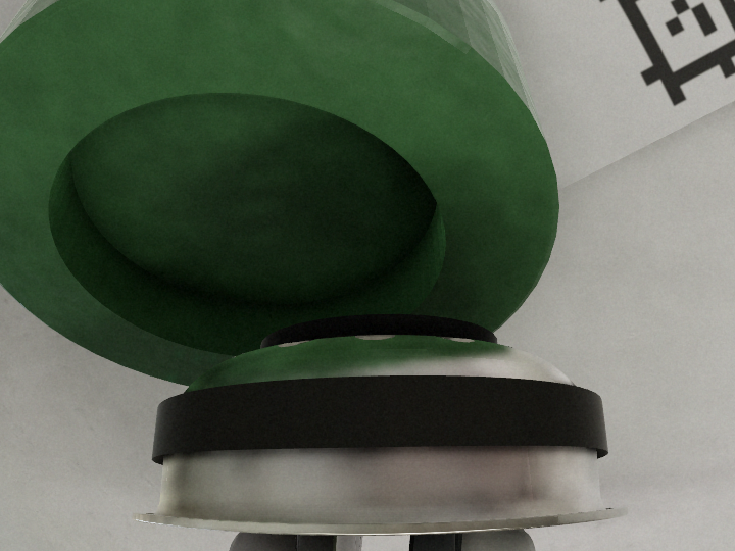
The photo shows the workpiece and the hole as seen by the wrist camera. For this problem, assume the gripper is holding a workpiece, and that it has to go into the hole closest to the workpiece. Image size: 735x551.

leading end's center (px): (379, 349)
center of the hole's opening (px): (242, 255)
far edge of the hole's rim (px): (249, 357)
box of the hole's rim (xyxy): [49, 92, 444, 358]
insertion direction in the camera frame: [0.05, -0.77, 0.63]
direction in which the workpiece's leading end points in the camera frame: [0.02, -0.92, 0.38]
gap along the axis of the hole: 18.3 mm
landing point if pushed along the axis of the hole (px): (377, 268)
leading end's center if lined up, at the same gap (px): (231, 335)

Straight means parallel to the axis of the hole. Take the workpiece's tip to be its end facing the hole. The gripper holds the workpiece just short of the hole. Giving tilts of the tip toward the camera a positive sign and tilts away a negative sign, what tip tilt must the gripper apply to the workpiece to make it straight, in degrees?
-17°

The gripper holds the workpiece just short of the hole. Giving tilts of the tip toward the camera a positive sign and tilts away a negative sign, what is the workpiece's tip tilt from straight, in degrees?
+17°

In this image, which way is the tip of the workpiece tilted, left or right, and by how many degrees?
Left, 2 degrees

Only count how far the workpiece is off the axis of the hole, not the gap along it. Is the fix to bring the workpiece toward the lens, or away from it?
Toward the lens, 1.5 mm.
